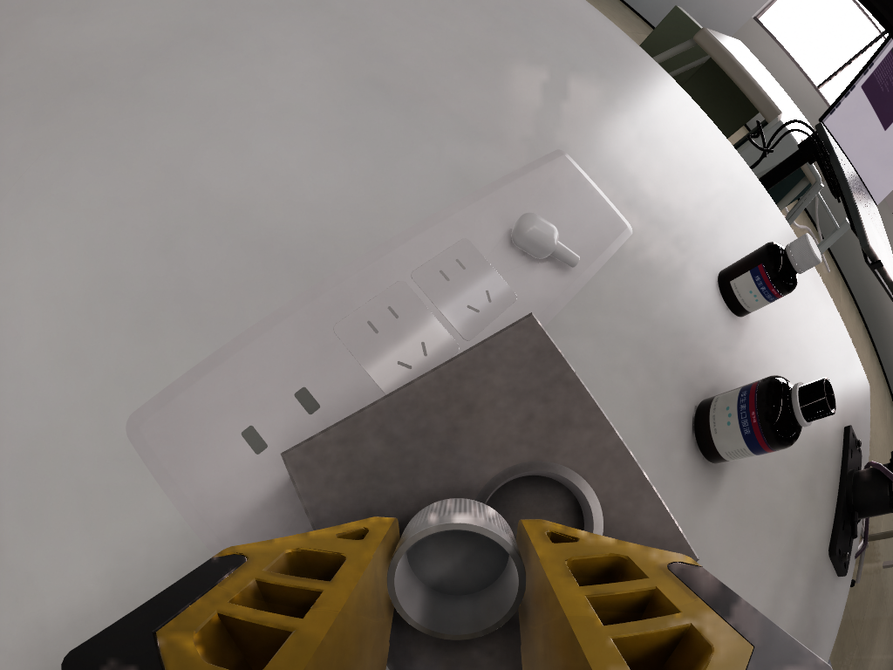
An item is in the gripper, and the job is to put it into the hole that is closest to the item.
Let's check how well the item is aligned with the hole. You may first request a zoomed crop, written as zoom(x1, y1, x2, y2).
zoom(250, 290, 630, 670)
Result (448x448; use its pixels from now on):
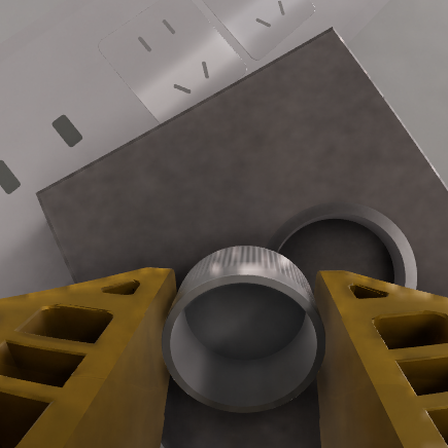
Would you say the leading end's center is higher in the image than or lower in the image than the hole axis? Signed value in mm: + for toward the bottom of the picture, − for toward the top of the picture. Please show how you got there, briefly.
Leading end at (245, 306), hole at (338, 280)
Gap along the axis ≈ 6.3 mm
Pushed straight in, it lands at (247, 304)
Its miss has a component of 21.0 px toward the bottom of the picture
Scale that way ≈ 4.52 px/mm
Offset = 21.0 / 4.52 = 4.6 mm
Answer: 4.6
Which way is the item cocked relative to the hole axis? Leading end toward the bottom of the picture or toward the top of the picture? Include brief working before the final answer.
Leading end at (245, 306)
10 mm back along its center line: (244, 325)
If it were straight, that would be at (241, 310)
The difference has a component of 15.9 px toward the bottom of the picture
At about 5.22 px/mm, that's 15.9 / 5.22 = 3.0 mm
Its back end leans asin(3.0 / 10) = 17° that way, so its leading end points toward the top of the picture
Answer: up
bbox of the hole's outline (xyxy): [269, 213, 405, 345]
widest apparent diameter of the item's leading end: 134 px
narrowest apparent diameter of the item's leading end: 118 px
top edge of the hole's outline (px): (336, 213)
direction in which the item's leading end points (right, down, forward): [0.04, 0.12, 0.99]
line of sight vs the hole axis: 6°
